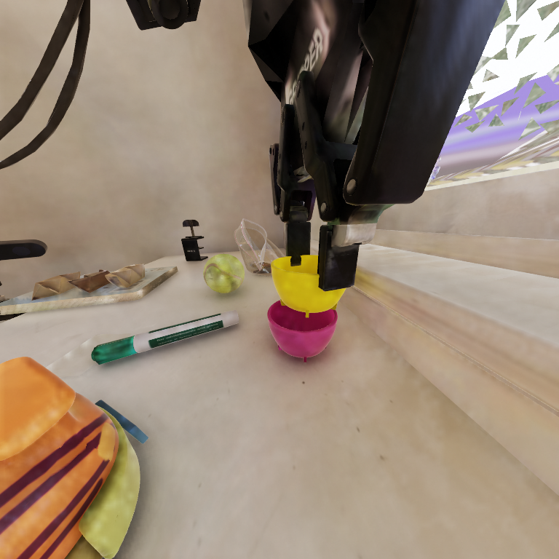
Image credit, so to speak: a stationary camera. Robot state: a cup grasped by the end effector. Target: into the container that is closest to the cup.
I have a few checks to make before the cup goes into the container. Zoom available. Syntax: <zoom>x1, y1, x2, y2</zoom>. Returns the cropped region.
<zoom>220, 200, 380, 360</zoom>
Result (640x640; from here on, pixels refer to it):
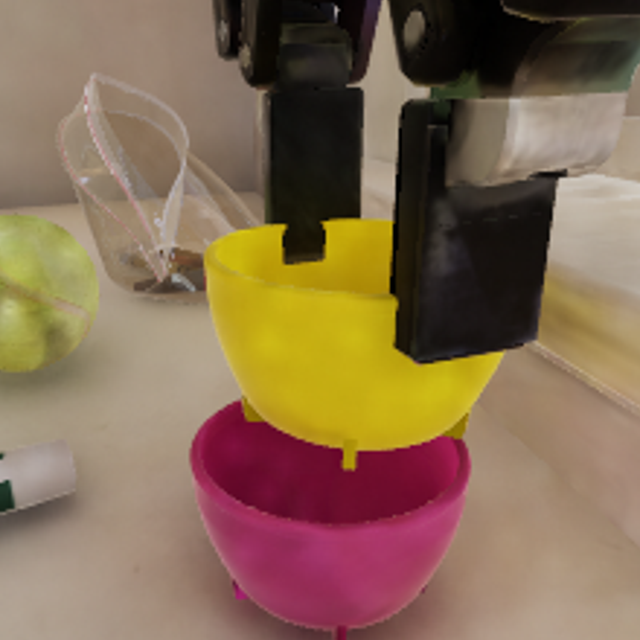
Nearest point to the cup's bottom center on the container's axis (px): [326, 405]
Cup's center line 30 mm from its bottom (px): [359, 271]
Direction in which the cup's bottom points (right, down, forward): [0.01, 0.94, 0.34]
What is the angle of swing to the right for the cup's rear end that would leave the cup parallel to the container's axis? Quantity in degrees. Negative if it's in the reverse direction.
-1
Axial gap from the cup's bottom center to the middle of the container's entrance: 8.9 mm
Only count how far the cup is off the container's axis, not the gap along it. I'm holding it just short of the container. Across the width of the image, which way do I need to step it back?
To the left.
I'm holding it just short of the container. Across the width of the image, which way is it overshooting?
To the right.
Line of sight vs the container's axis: 59°
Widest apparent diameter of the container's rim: 258 px
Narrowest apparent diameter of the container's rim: 134 px
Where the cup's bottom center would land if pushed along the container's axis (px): [351, 449]
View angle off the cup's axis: 62°
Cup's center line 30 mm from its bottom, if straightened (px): [355, 271]
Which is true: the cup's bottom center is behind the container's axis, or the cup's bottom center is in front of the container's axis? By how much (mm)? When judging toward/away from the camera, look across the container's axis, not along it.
In front, 2.2 mm
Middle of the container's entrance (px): [326, 442]
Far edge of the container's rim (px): [328, 387]
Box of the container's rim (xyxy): [200, 387, 458, 522]
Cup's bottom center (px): [352, 411]
